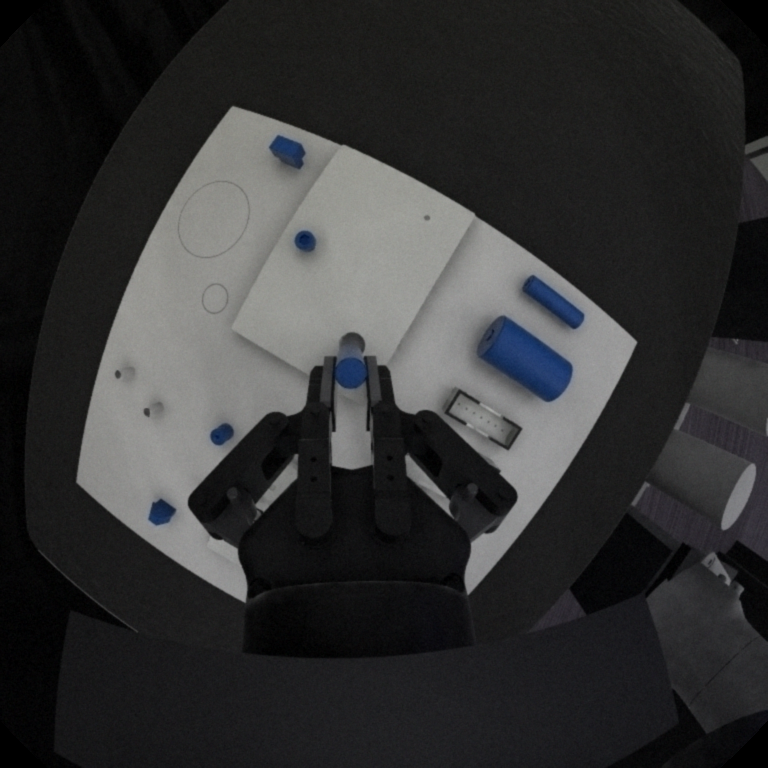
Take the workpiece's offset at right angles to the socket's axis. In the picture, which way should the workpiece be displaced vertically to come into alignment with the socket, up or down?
Up
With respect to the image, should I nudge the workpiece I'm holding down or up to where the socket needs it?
up
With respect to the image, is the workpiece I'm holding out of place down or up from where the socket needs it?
down
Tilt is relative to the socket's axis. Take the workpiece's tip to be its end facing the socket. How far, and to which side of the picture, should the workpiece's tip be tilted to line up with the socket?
6° to the right
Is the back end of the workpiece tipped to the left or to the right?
right
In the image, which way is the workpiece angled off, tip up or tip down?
Tip up
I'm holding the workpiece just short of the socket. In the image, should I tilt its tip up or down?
Down
